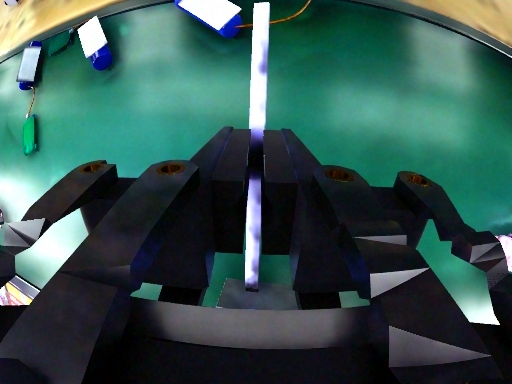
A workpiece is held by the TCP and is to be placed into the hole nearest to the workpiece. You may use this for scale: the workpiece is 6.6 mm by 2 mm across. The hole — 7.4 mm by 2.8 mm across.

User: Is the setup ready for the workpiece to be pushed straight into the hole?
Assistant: Not yet. Tilt the workpiece's tail end 4° to the near side, pivoting on its leading end. Twist it 7° counterclockwise, as seen from its tail end. Then slide it straight in.

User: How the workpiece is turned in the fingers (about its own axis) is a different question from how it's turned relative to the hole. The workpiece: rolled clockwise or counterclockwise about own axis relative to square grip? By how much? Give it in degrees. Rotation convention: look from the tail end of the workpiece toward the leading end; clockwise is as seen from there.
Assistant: Unclear from this view: probably between 30° clockwise and 1° clockwise. I'd look again from closer, or from another side.
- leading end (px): (251, 286)
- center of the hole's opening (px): (251, 290)
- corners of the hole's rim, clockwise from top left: (245, 287), (258, 289), (258, 292), (244, 290)
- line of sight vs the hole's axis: 46°
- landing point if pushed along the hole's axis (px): (251, 289)
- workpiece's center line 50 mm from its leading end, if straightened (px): (253, 202)
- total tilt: 4°
